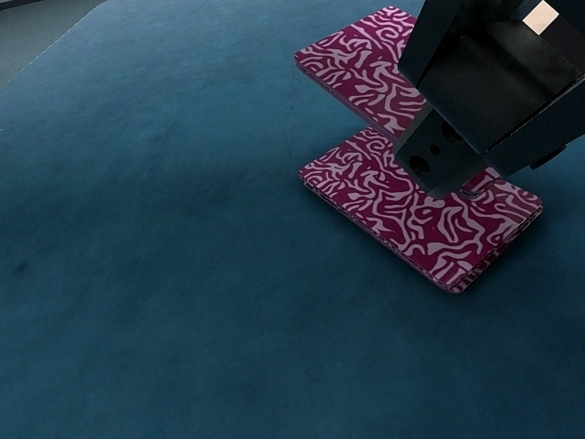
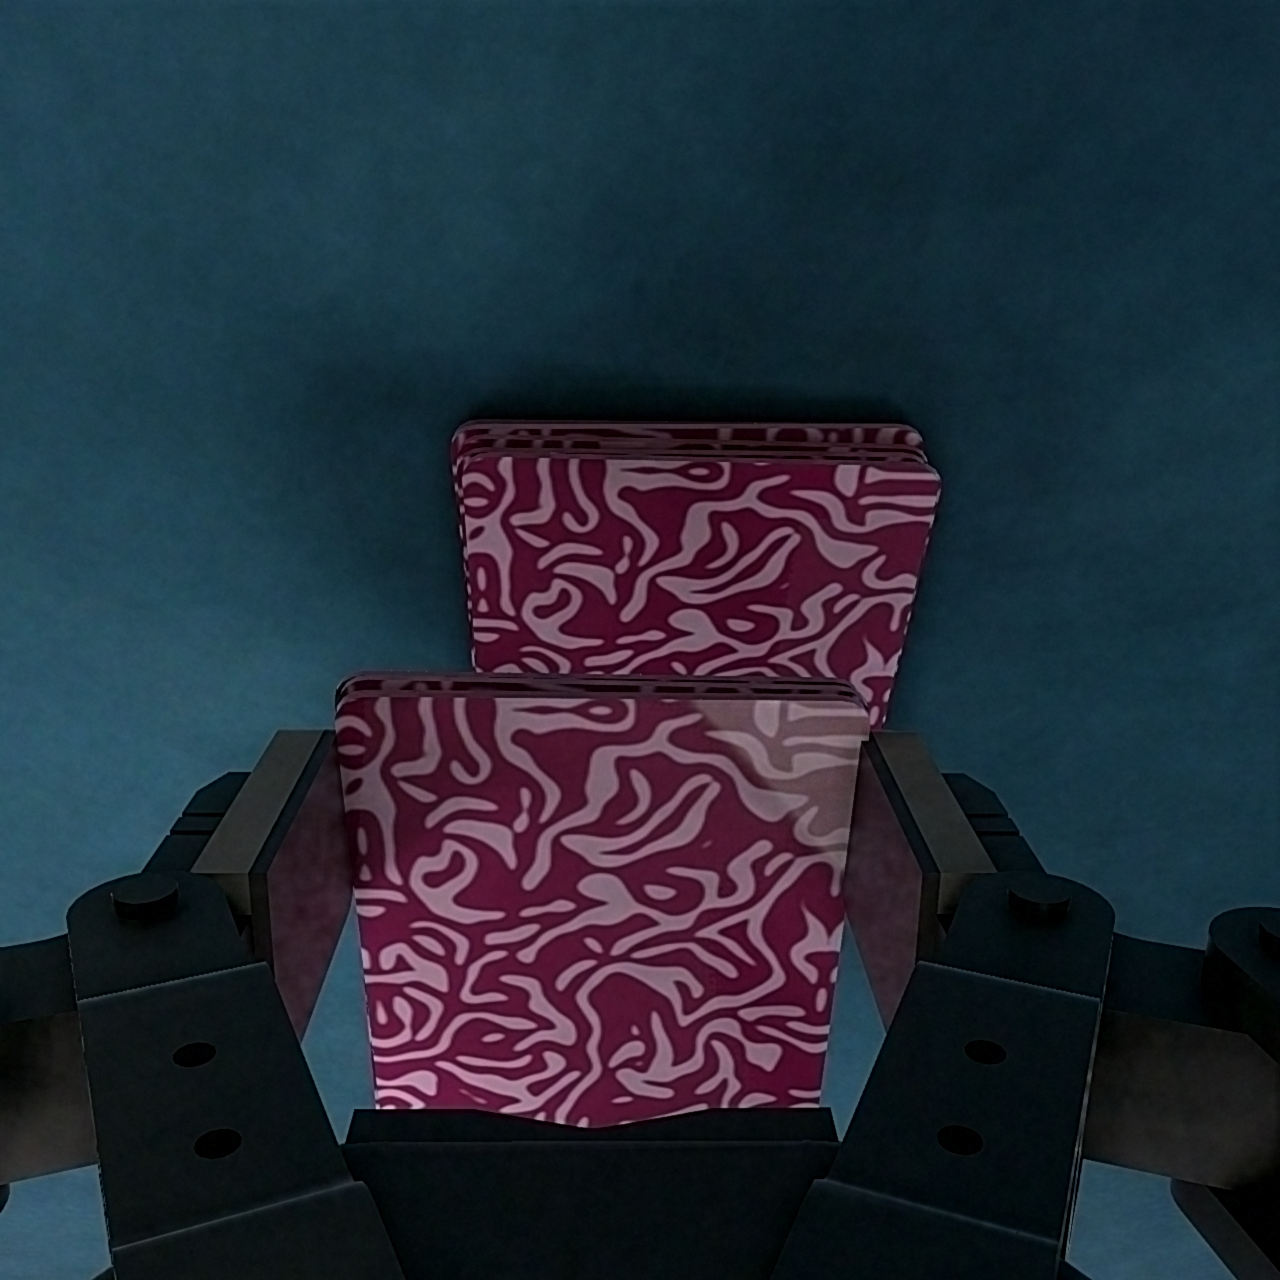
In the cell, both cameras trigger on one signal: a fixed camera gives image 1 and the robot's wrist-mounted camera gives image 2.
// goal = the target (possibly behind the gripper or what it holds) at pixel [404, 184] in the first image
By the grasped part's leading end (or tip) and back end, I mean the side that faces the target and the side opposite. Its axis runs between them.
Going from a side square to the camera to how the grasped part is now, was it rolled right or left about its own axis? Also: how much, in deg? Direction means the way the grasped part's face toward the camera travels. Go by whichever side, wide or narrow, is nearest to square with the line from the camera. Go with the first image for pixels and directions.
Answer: left, 28 degrees
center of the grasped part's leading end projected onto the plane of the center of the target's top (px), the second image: (599, 736)
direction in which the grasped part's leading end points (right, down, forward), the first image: [0.03, 0.50, 0.86]
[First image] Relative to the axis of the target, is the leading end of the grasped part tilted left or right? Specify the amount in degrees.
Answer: left, 11 degrees
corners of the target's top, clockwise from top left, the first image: (294, 171), (378, 119), (546, 200), (448, 290)
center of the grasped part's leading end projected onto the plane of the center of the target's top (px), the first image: (411, 164)
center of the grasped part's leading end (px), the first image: (421, 90)
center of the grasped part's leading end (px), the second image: (594, 962)
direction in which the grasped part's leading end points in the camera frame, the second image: [-0.02, -0.53, 0.85]
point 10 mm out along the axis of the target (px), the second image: (687, 763)
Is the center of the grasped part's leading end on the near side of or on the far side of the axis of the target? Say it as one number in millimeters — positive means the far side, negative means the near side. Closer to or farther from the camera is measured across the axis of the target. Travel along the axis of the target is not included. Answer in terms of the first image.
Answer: 13
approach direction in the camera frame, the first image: [0.17, 0.65, 0.74]
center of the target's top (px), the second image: (685, 708)
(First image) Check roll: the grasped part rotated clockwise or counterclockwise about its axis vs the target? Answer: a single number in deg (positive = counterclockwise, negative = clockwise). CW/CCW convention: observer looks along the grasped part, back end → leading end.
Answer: 0
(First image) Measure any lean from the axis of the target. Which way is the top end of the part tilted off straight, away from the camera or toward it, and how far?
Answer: Toward the camera, 8 degrees
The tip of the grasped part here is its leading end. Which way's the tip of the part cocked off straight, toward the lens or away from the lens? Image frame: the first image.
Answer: Away
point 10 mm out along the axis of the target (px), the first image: (407, 166)
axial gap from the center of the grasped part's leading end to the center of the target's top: 37 mm
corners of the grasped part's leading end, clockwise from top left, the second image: (333, 664), (863, 672), (792, 1187), (387, 1185)
